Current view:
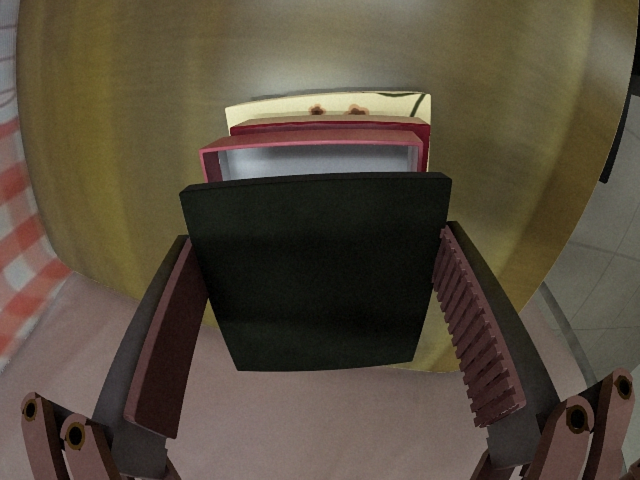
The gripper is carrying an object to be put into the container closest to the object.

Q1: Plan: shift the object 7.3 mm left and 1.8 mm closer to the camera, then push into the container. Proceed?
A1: No. Swing the object's tail end 9° left and 6° farther from the camera, pivoting on its leading end. Then make that move, and slide it straight in.
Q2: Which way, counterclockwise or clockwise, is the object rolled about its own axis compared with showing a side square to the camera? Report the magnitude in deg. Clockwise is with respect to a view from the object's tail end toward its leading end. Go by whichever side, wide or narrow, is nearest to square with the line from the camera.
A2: 0°
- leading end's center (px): (320,286)
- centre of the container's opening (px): (310,245)
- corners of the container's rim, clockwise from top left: (201,152), (420,145), (396,318), (242,308)
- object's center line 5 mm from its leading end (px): (321,296)
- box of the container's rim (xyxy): [201, 145, 420, 318]
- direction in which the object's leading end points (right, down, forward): [-0.03, -0.48, 0.88]
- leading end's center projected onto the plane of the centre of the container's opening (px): (327,253)
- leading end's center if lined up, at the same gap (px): (301,278)
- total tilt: 10°
